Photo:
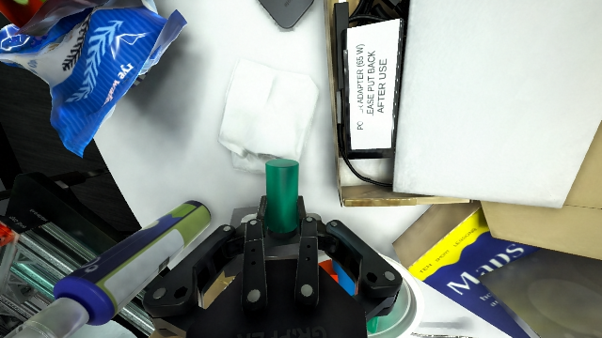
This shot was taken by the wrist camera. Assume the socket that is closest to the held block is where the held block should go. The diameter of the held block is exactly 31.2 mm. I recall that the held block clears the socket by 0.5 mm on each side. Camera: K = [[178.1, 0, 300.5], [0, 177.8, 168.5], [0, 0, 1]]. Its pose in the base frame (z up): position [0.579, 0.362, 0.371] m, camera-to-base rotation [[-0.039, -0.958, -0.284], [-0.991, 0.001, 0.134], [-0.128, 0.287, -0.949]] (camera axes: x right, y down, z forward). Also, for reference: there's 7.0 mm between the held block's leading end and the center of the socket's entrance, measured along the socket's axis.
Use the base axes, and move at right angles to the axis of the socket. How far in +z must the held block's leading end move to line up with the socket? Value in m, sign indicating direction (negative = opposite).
0.000
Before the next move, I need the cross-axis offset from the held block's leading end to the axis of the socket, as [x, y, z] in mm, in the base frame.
[0.0, 0.1, 0.1]
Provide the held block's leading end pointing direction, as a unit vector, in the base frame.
[-1.00, 0.06, 0.01]
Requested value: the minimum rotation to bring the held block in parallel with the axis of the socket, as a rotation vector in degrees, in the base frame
[0, 0, 0]
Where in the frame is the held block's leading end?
(282, 224)
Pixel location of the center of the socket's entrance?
(282, 229)
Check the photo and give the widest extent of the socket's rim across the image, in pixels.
31
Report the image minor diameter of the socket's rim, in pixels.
19
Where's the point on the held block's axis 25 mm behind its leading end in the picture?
(282, 202)
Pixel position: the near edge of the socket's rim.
(282, 240)
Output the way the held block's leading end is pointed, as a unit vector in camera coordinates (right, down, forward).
[-0.02, 0.96, 0.29]
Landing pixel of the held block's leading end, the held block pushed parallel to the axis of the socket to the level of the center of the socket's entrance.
(282, 229)
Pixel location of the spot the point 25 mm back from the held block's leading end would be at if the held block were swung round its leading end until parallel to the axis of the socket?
(282, 202)
